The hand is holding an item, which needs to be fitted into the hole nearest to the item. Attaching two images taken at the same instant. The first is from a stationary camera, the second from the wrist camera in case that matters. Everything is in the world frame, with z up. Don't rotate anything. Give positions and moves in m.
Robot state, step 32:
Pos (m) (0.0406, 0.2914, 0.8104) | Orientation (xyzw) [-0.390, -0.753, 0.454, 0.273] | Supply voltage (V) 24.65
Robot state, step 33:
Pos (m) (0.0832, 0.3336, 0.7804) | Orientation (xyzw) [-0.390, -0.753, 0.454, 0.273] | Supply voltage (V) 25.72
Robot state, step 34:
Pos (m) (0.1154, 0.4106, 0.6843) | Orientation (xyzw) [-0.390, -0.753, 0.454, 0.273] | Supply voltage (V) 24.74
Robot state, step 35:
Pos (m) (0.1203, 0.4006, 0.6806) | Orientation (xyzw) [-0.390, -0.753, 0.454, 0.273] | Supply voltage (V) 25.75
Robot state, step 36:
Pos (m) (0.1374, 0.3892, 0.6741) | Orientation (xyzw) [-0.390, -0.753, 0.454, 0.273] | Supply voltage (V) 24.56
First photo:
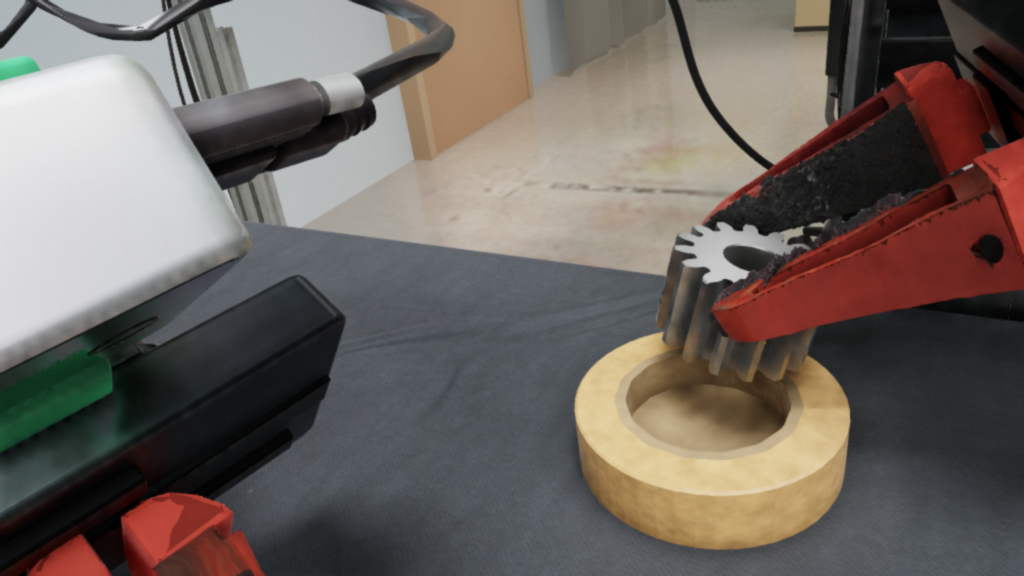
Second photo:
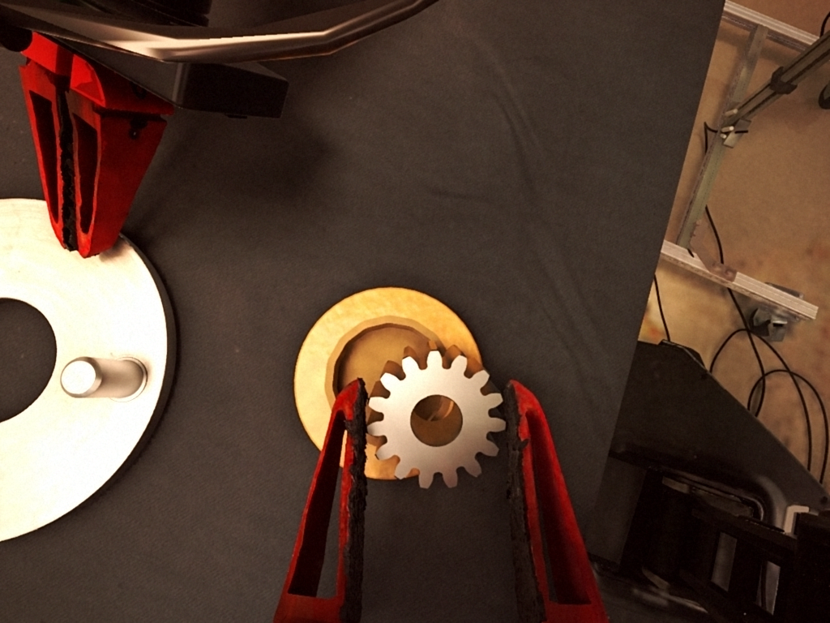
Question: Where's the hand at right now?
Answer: (0.1374, 0.3892, 0.6741)
